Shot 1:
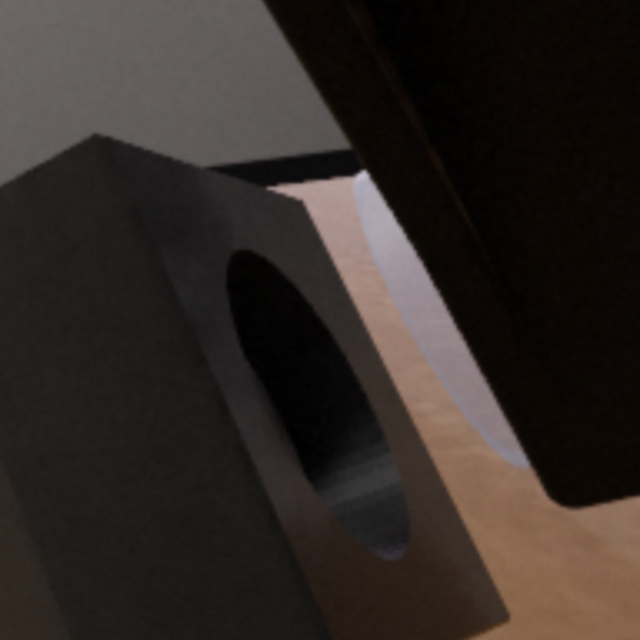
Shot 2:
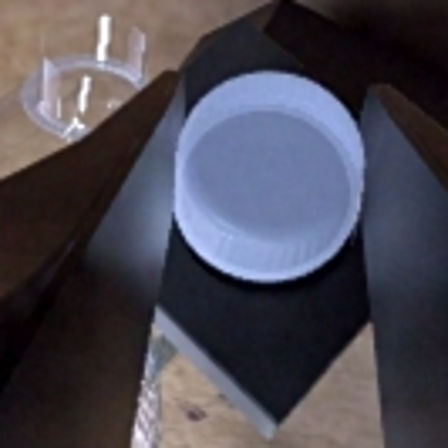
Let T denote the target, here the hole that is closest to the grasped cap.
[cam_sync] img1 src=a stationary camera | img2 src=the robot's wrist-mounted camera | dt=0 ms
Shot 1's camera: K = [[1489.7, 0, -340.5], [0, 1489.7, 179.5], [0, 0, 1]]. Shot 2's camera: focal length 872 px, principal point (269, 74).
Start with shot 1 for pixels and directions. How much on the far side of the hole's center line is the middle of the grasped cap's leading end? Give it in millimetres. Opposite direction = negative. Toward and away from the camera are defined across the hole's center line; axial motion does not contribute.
0

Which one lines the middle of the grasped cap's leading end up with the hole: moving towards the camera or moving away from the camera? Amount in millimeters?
0 mm

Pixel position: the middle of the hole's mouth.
(319, 398)

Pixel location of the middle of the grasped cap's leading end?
(443, 314)

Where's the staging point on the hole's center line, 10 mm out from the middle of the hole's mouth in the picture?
(427, 354)

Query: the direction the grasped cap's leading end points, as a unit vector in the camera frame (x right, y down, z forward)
[-0.70, 0.46, 0.55]

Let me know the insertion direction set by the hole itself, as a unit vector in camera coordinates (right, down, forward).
[-0.70, 0.46, 0.54]

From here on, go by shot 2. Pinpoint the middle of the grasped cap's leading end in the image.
(265, 187)

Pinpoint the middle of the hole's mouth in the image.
(268, 202)

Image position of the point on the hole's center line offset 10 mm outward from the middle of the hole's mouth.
(272, 180)

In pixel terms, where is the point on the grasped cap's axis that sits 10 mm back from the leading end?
(270, 162)

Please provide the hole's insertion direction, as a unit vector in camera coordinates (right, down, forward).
[-0.06, 0.47, 0.88]

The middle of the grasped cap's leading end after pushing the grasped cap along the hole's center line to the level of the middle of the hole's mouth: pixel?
(261, 215)

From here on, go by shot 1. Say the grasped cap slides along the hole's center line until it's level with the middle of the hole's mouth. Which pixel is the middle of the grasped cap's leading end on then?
(304, 372)
